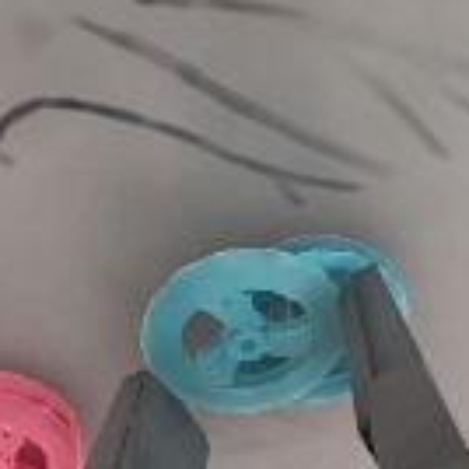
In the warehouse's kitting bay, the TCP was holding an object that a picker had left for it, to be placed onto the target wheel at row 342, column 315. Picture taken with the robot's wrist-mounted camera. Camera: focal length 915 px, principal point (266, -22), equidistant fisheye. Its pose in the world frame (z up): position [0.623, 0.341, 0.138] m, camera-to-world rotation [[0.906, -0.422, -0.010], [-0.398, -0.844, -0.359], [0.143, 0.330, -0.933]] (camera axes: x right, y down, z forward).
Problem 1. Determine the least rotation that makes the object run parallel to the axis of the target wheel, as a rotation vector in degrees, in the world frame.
[1, 0, 0]
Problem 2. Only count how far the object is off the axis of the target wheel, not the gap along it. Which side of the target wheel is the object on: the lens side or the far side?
the lens side
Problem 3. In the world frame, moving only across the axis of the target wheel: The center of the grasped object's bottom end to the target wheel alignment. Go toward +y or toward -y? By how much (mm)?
-y, 9.7 mm
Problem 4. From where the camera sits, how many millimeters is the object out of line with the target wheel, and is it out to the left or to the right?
9.8 mm, to the left
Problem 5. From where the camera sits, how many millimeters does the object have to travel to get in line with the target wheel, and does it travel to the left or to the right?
9.8 mm, to the right
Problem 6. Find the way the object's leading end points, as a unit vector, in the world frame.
[0.00, -0.01, -1.00]
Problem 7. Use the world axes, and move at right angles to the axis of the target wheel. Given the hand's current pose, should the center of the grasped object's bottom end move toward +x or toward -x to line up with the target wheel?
+x
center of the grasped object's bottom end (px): (244, 324)
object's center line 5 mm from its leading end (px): (248, 346)
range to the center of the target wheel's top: 14.5 cm
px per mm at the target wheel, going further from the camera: 4.6
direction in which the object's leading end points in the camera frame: [-0.14, -0.32, 0.94]
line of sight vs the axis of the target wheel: 44°
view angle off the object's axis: 41°
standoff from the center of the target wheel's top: 0.7 mm
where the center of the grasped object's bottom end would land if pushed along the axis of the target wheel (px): (243, 321)
